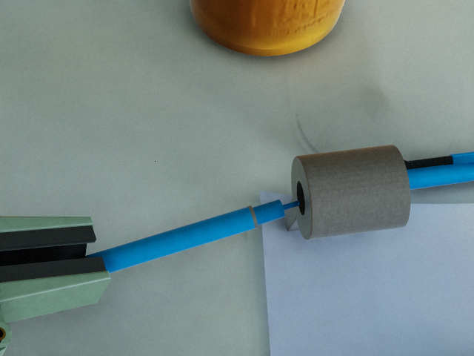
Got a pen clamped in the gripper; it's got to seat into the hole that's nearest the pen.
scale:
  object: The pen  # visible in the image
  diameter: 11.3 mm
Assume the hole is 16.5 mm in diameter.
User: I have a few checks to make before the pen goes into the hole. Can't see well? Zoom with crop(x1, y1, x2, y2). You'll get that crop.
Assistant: crop(210, 140, 330, 260)
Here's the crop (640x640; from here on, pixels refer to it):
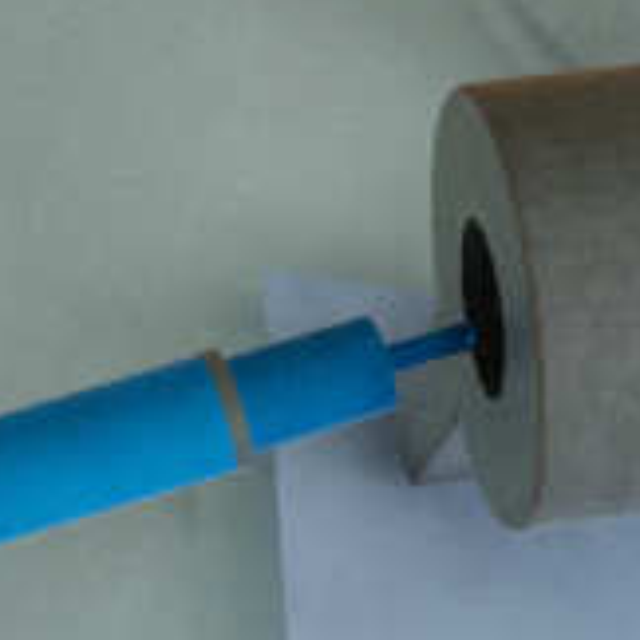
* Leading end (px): [476, 332]
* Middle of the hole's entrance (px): [482, 308]
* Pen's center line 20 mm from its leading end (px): [267, 396]
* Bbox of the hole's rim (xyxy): [460, 218, 505, 400]
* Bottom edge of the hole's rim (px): [494, 400]
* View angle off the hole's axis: 78°
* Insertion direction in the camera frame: [0.98, -0.12, 0.14]
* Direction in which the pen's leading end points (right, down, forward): [0.95, -0.28, 0.15]
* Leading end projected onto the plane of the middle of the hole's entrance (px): [485, 331]

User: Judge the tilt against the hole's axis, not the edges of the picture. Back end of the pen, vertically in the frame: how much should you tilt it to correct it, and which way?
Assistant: 10°, up

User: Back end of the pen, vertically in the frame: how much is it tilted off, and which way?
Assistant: 10°, down
